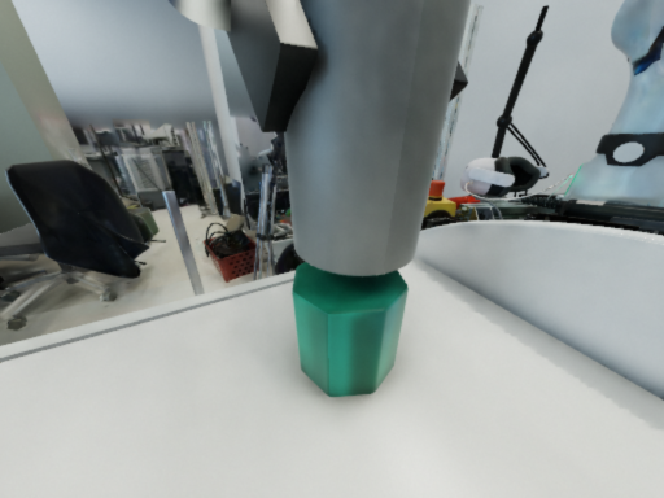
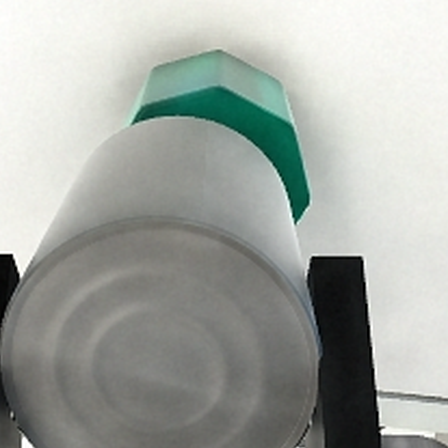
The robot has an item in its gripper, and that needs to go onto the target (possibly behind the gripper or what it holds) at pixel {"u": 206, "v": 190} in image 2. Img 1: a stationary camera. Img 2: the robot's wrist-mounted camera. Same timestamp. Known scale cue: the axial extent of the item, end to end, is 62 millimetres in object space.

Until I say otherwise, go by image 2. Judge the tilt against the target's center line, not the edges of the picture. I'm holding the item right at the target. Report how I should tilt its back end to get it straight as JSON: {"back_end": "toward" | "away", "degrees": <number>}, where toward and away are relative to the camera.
{"back_end": "away", "degrees": 2}
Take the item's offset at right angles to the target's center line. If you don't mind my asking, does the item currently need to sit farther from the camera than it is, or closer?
closer
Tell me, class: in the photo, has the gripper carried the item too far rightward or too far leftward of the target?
It has carried it too far leftward.
